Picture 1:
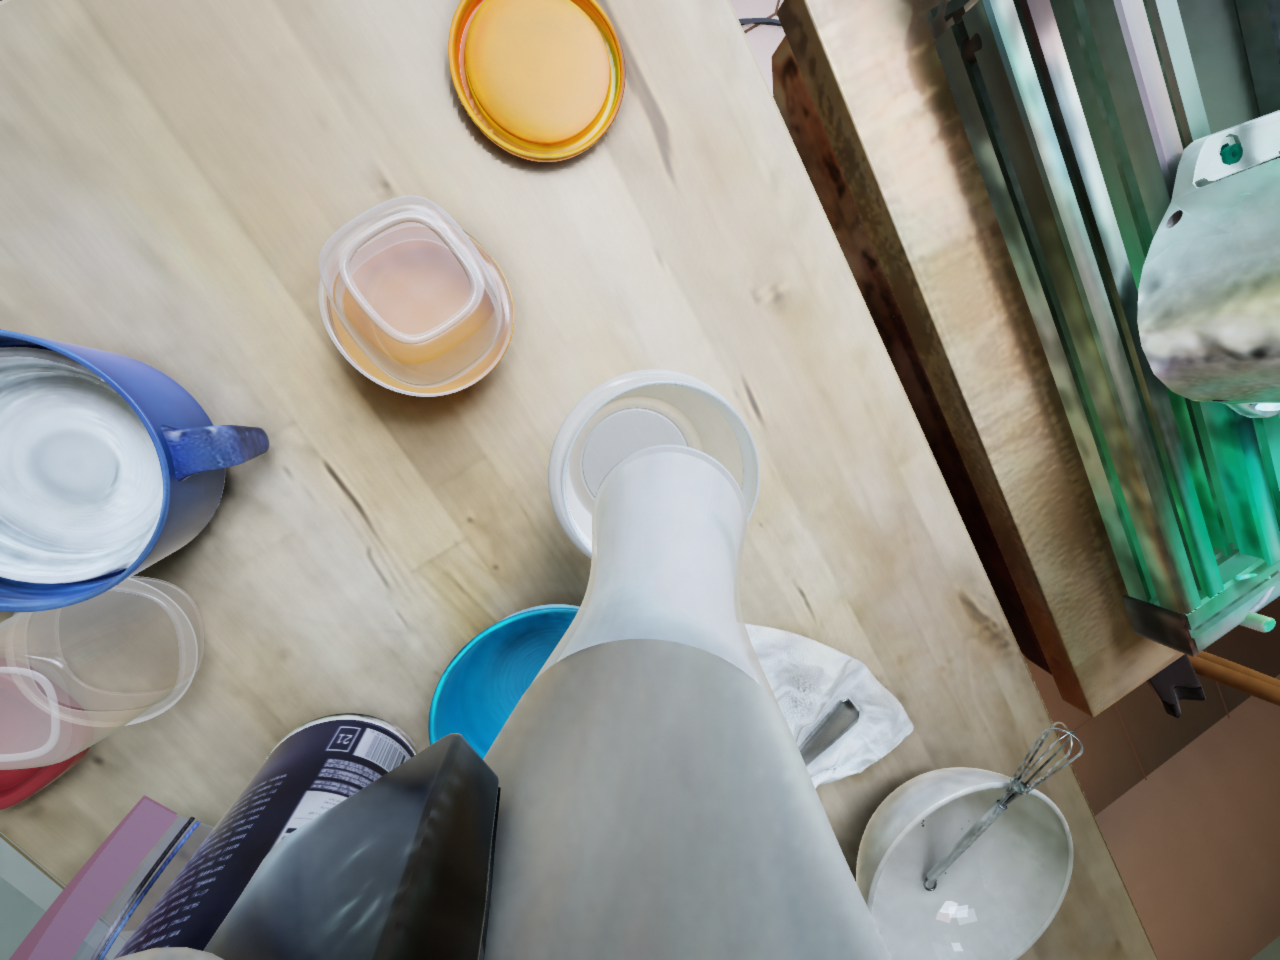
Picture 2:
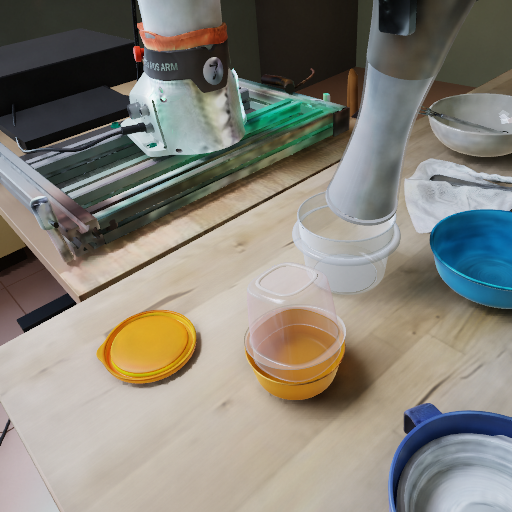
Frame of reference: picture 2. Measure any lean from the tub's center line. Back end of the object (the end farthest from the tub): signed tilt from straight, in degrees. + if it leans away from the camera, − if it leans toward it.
-12°
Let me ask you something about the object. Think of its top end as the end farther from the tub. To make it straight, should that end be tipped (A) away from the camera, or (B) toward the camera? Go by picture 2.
A
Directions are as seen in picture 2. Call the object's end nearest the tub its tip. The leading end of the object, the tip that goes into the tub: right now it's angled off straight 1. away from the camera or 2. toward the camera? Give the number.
1
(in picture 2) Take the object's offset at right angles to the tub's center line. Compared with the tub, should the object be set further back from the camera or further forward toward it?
Further forward
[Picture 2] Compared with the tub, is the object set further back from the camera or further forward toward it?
Further back
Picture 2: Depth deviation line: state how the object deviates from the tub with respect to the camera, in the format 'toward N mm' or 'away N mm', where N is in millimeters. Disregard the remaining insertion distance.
away 4.0 mm
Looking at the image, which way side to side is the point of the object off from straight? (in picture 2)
Left
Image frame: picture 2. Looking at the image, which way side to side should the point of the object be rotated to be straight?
Right
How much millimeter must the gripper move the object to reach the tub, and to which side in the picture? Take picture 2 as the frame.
12.5 mm to the left
